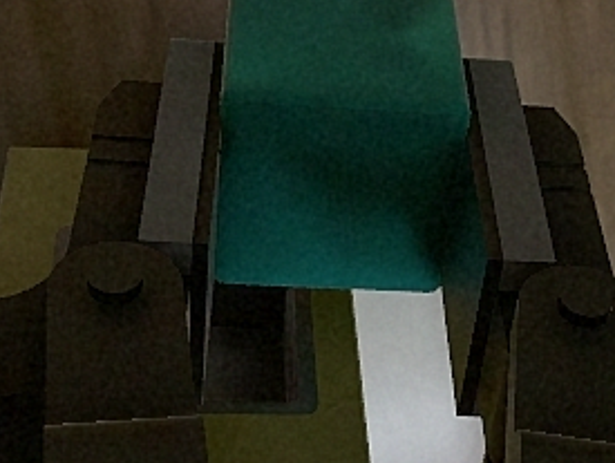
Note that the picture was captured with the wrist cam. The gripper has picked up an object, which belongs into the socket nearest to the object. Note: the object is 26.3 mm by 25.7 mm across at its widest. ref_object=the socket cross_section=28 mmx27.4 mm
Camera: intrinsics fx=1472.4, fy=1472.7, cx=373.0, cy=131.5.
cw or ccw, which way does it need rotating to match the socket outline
ccw
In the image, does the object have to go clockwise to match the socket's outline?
No.
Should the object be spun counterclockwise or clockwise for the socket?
Counterclockwise
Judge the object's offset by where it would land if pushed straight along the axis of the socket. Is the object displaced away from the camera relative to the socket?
Yes
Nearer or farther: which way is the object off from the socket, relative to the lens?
Farther
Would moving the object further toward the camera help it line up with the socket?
Yes
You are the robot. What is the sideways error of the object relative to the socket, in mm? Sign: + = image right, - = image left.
+16.5 mm
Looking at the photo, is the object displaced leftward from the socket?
No
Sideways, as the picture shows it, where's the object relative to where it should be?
Too far right
